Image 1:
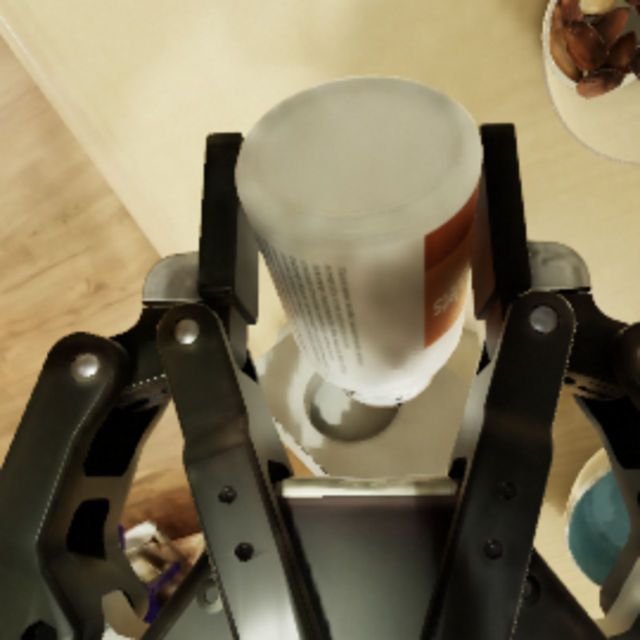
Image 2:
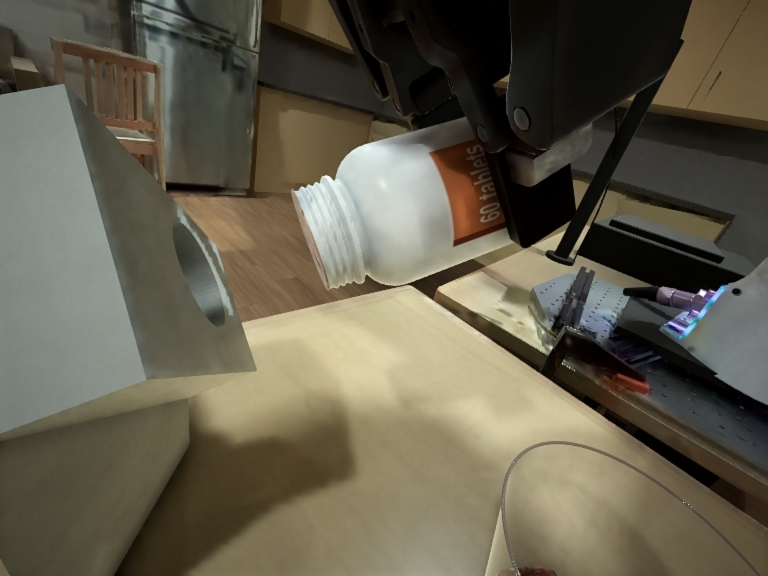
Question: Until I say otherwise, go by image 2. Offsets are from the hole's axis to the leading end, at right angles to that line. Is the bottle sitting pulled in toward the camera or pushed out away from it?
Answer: Pulled in toward the camera, 17.3 mm.
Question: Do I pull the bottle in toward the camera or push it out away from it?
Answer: Push it out away from the camera, 17.3 mm.
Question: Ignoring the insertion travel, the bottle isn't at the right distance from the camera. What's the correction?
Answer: Move it farther from the camera.
